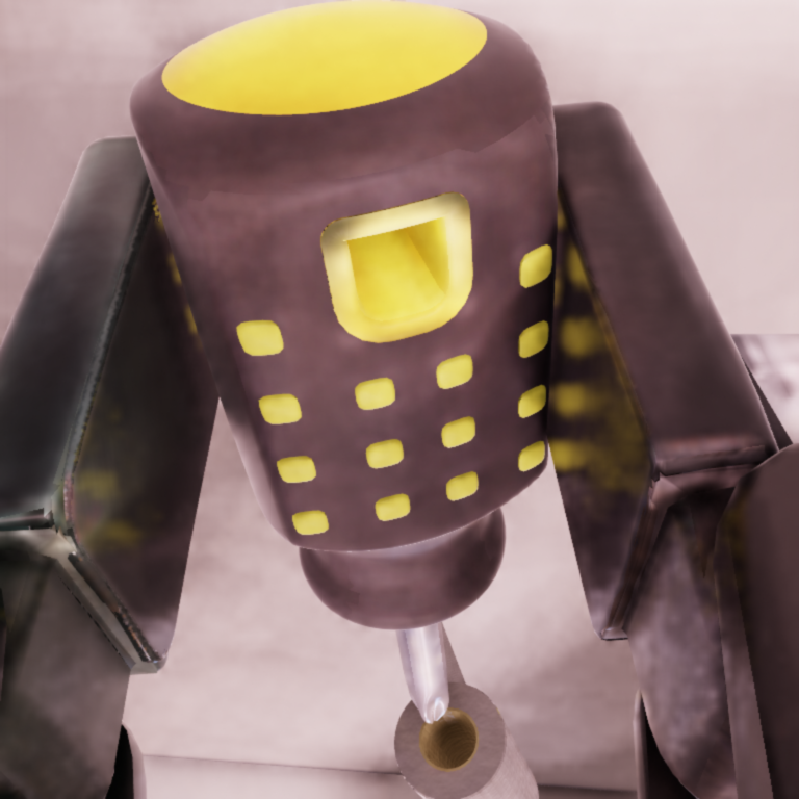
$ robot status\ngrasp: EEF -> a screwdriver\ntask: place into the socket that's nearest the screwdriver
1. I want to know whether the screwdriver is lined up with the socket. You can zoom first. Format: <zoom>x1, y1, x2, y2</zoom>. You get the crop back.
<zoom>310, 599, 510, 799</zoom>
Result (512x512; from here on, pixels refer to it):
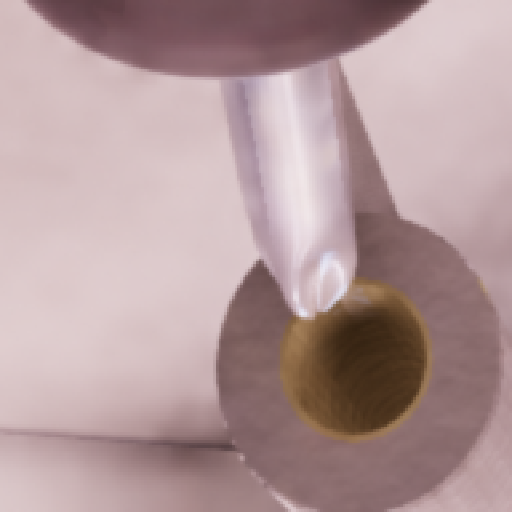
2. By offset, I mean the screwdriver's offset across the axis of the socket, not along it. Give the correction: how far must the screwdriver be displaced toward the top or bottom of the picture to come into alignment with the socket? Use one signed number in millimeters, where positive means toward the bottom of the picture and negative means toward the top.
+1 mm
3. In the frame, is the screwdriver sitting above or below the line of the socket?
Above
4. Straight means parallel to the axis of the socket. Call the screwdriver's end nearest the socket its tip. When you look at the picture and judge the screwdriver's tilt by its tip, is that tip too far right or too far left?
The tip is too far left.
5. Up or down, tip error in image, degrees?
Down 9.3°
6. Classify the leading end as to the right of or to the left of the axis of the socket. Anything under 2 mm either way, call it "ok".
ok
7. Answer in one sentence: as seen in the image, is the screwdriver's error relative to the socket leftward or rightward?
Its error is leftward.
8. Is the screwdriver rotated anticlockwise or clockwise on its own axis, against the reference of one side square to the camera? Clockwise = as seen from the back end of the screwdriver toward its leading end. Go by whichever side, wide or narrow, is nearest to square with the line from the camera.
anticlockwise
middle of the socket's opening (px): (355, 357)
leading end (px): (314, 306)
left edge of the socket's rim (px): (284, 363)
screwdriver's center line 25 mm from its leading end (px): (278, 75)
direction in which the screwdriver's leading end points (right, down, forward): [0.10, 0.74, 0.66]
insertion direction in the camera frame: [0.26, 0.61, 0.75]
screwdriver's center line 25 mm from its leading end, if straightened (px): (201, 155)
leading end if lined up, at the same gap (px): (333, 328)
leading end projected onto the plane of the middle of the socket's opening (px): (336, 335)
